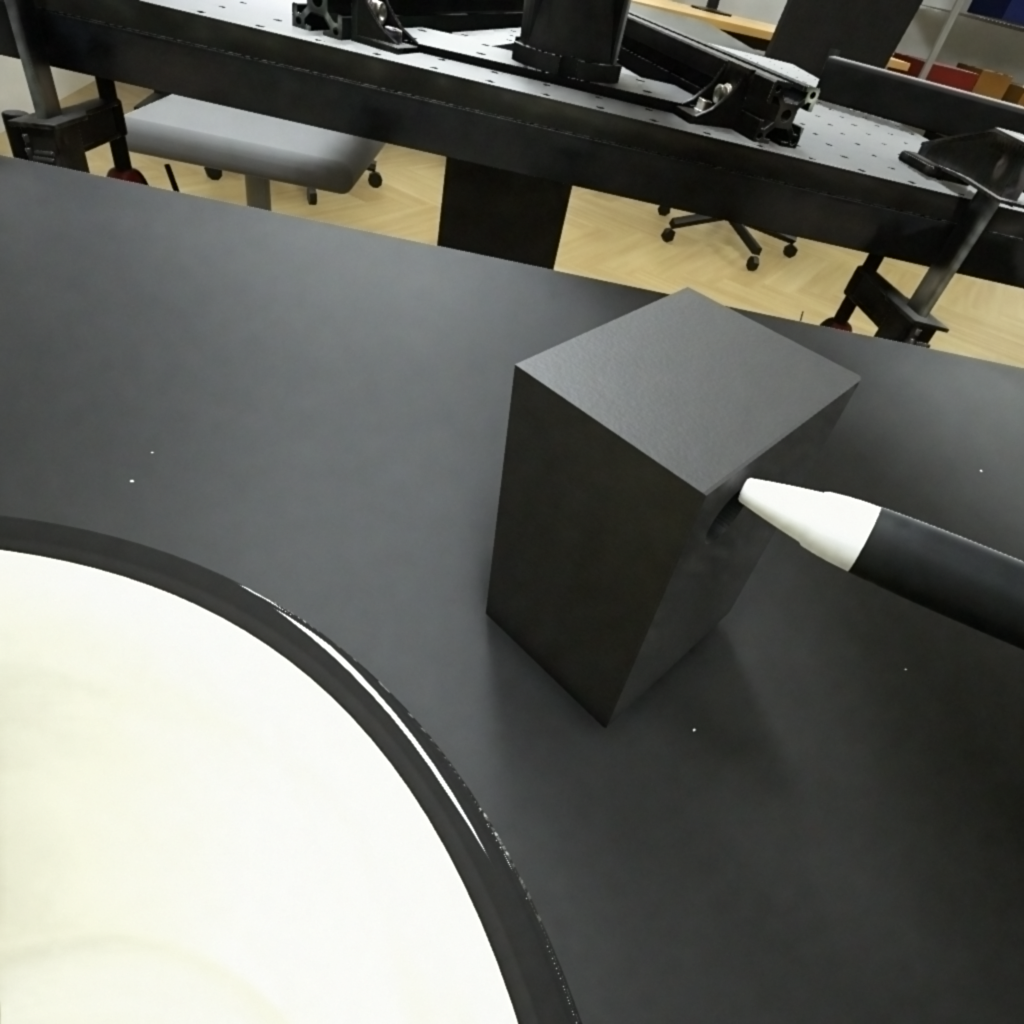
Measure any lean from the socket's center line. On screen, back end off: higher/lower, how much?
Higher, 11°
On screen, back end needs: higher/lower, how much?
Lower, 11°
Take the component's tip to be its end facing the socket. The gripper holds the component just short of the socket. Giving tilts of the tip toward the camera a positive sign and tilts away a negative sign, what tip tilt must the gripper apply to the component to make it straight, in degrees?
-7°
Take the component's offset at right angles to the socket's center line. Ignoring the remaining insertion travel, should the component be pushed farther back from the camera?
Yes.
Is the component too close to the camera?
Yes.
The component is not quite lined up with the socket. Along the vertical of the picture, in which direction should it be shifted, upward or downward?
Downward
